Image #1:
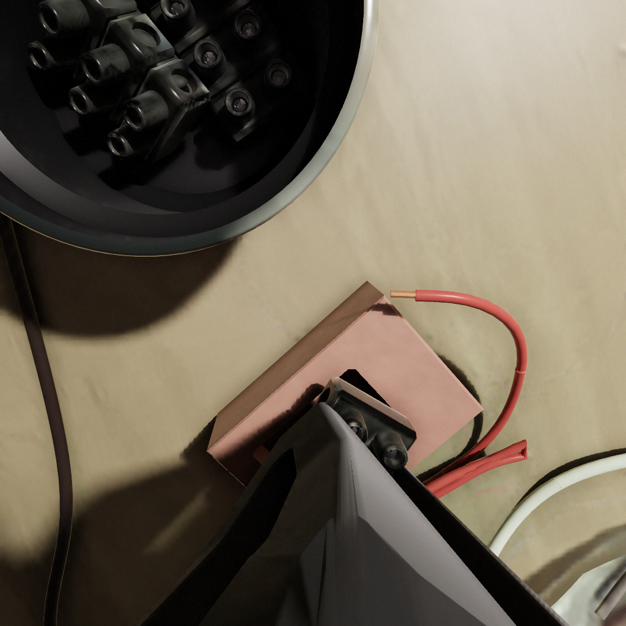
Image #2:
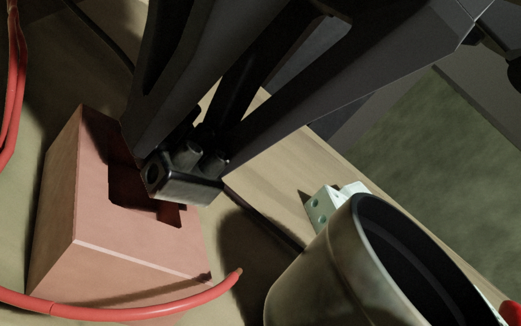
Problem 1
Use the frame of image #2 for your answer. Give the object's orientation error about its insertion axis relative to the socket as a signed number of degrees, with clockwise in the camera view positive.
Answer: -16°

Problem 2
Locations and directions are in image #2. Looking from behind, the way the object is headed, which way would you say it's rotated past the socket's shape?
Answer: Counterclockwise.

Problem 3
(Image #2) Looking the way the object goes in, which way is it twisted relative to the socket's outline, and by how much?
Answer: Counterclockwise, 16°

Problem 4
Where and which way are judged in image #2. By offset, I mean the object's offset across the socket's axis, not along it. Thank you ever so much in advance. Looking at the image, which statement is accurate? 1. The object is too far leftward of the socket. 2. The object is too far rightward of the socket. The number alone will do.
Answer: 2

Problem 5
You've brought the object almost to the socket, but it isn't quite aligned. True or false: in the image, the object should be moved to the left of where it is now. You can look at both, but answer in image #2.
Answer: True

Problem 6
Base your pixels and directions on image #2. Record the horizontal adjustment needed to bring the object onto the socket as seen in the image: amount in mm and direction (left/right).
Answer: 1.7 mm left
